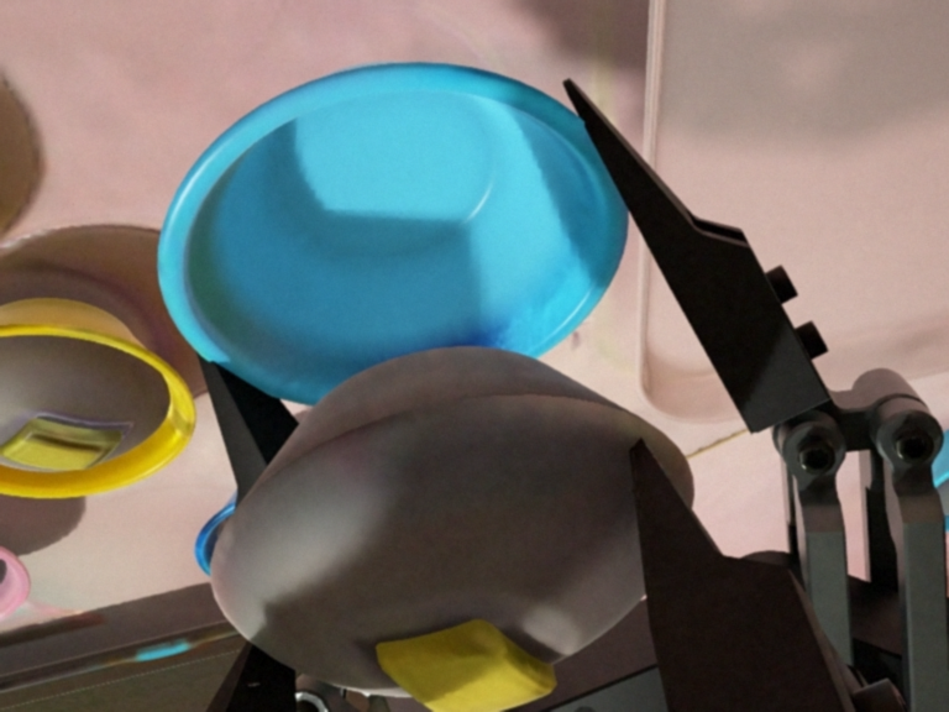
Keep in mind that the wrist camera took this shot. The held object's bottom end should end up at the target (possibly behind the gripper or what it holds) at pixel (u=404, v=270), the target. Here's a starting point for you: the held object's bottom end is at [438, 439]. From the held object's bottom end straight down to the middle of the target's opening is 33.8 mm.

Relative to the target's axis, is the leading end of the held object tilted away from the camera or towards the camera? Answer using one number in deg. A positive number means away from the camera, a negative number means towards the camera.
2
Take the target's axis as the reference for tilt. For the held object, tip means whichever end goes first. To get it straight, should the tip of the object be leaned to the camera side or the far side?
Lean it 2° to the camera side.
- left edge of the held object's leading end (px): [291, 472]
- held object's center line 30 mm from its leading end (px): [481, 634]
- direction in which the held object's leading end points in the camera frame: [-0.20, -0.74, 0.64]
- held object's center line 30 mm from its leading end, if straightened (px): [481, 638]
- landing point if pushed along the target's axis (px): [401, 271]
